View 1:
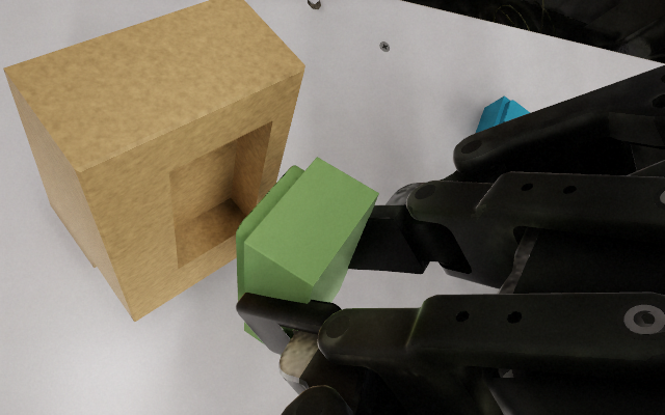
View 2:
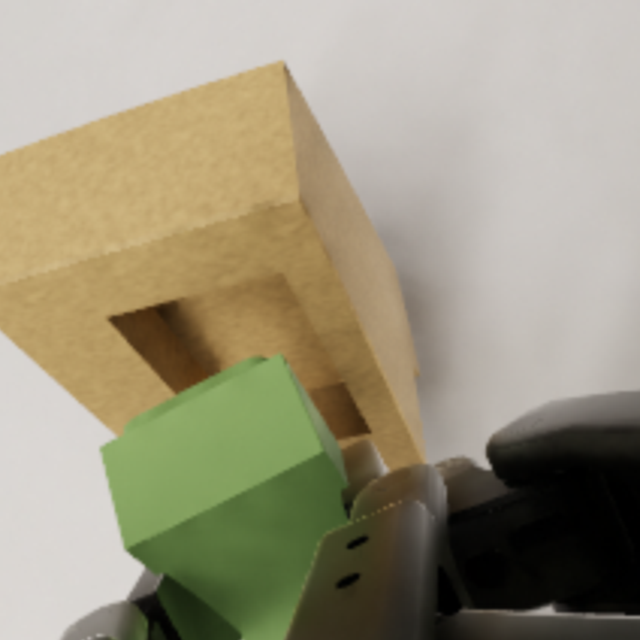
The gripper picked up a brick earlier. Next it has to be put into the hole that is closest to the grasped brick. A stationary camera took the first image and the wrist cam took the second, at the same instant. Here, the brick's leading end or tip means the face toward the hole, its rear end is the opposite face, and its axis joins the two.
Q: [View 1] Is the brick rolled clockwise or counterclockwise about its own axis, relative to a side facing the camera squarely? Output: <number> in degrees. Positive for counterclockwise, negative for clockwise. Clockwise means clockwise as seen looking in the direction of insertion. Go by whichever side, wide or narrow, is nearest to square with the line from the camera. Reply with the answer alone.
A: -24
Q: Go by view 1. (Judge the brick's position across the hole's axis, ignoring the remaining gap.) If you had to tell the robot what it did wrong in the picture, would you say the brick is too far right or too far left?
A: I'd say it's too far right.
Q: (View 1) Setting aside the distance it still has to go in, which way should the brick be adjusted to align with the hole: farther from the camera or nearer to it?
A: Farther
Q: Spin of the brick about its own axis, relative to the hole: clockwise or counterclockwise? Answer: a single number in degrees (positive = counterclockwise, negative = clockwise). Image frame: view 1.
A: +1
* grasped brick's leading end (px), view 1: (263, 246)
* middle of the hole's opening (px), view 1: (219, 203)
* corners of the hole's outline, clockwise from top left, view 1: (169, 172), (273, 120), (252, 224), (178, 269)
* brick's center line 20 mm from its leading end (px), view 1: (318, 281)
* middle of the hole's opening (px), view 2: (255, 382)
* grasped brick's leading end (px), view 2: (256, 470)
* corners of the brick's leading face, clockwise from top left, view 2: (115, 424), (262, 347), (364, 505), (250, 560)
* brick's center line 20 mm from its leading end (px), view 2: (290, 562)
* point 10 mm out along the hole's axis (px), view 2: (257, 427)
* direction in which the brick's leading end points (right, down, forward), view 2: [-0.27, -0.69, 0.67]
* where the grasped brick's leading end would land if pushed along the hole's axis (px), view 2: (250, 369)
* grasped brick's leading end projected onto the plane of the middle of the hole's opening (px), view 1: (222, 194)
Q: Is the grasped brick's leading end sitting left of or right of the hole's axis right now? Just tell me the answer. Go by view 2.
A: left
